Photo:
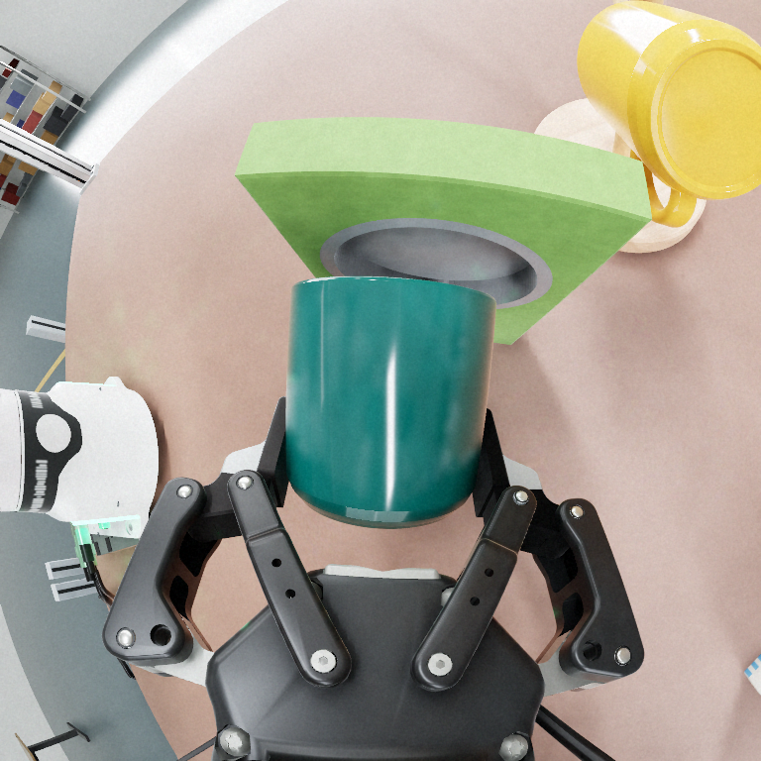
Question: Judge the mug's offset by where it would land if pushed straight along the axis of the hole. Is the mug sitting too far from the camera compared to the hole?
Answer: No
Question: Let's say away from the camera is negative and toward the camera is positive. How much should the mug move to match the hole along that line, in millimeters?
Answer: -6.0 mm
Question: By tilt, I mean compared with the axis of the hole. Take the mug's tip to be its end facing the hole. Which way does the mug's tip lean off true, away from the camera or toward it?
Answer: Toward
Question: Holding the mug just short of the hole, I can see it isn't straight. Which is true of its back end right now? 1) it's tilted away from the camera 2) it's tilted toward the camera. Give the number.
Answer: 1
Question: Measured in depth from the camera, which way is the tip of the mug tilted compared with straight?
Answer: Toward the camera
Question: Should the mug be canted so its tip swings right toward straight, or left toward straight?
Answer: Right
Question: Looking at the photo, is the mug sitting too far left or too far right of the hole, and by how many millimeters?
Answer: Too far left, 14.1 mm
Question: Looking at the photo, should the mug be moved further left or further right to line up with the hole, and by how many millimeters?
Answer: Further right, 14.1 mm
